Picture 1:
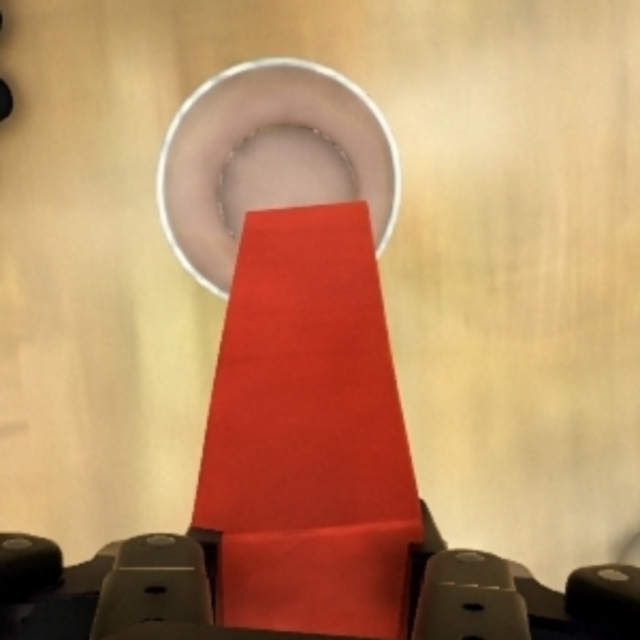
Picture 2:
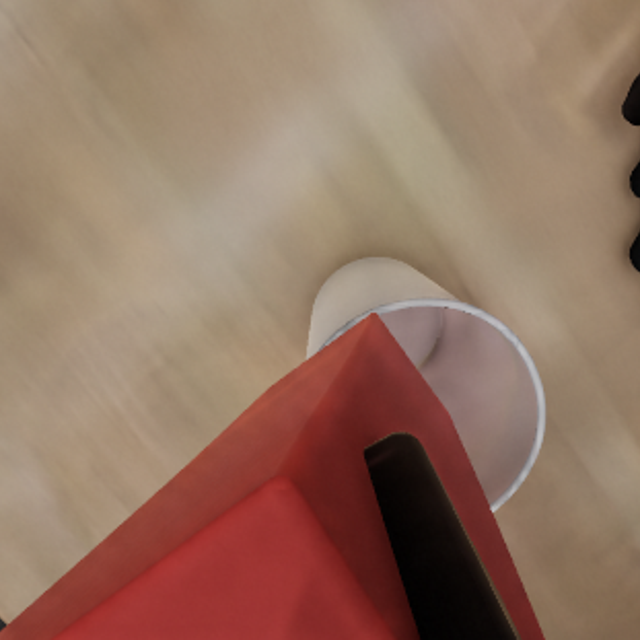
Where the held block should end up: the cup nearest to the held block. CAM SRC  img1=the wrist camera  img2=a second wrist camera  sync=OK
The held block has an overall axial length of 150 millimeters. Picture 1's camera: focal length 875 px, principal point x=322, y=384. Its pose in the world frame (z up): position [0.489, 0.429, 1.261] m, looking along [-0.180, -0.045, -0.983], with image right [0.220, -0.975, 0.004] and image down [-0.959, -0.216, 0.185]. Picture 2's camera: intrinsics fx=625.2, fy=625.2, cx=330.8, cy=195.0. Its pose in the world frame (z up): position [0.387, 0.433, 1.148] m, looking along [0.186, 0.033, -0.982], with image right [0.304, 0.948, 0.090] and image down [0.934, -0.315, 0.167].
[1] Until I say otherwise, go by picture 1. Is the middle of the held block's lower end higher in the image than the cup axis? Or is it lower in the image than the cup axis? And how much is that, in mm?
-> 22.1 mm lower
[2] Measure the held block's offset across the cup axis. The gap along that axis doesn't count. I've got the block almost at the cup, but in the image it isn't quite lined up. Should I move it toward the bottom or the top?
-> top
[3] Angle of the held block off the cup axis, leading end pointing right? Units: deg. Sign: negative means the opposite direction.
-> -1
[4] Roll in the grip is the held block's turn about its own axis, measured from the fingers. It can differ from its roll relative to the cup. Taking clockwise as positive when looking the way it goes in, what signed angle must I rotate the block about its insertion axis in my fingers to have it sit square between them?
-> 8°
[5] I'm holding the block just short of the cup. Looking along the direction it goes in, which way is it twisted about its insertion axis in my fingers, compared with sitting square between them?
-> Counterclockwise
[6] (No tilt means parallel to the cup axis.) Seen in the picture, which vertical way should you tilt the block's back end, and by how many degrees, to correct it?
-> Up, 20°
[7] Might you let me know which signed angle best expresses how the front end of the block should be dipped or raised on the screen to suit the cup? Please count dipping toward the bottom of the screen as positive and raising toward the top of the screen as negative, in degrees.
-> +20°
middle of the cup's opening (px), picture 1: x=279, y=188
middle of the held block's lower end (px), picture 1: x=312, y=260
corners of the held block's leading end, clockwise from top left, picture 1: x=245, y=210, x=367, y=199, x=375, y=306, x=260, y=316
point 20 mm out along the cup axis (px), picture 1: x=276, y=186
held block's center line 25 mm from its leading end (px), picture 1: x=312, y=293
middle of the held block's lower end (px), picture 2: x=359, y=401
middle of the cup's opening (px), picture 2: x=421, y=425
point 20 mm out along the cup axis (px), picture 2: x=437, y=463
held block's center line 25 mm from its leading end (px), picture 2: x=353, y=421
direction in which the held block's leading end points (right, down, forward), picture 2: [0.10, 0.13, 0.99]
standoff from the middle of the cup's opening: 9.4 mm
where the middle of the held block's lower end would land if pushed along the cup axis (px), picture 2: x=355, y=385
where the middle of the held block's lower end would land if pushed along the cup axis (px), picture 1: x=312, y=258
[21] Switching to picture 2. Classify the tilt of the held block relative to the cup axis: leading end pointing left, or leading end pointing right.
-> right
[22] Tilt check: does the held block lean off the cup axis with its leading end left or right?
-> right
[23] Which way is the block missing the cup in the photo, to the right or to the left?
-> It's missing it to the left.
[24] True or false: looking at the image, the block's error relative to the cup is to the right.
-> False
